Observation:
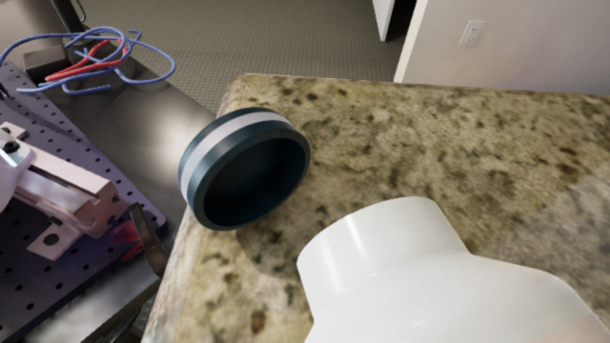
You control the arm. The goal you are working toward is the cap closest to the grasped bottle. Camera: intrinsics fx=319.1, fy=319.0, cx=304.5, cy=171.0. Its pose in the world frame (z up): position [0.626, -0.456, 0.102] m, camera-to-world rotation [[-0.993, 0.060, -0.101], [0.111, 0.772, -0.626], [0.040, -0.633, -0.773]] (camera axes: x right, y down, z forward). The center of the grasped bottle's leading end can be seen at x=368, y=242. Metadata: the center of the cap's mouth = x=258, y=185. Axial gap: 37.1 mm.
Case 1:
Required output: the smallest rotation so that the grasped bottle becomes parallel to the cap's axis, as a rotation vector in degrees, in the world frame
[0, 0, 19]
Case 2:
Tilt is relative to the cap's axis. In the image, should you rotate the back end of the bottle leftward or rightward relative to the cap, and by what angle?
Rightward, 17°
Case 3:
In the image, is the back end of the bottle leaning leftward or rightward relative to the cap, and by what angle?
Leftward, 17°
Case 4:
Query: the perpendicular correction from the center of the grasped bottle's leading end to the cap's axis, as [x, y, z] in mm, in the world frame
[5.1, 2.9, -16.2]
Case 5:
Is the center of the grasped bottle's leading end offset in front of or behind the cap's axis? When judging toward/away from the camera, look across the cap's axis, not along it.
in front
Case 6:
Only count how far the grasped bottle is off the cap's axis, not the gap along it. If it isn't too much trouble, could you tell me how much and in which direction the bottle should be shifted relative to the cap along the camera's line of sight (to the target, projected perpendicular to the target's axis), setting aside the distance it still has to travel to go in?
12.7 mm away from the camera
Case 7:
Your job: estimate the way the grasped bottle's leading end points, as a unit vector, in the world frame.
[0.20, -0.98, 0.00]
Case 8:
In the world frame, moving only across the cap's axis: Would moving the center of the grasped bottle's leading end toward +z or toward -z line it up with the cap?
-z
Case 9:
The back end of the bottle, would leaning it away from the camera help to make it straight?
Yes
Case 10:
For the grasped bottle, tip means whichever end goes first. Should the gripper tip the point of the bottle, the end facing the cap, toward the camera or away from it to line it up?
Toward the camera
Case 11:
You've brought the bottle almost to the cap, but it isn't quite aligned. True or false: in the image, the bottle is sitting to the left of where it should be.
False
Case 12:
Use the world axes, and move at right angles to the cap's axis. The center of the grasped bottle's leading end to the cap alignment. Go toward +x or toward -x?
+x
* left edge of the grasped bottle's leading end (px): x=302, y=273
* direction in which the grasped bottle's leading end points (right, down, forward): [-0.30, -0.75, 0.59]
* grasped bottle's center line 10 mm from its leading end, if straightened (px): x=404, y=280
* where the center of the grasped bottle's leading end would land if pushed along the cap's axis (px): x=273, y=139
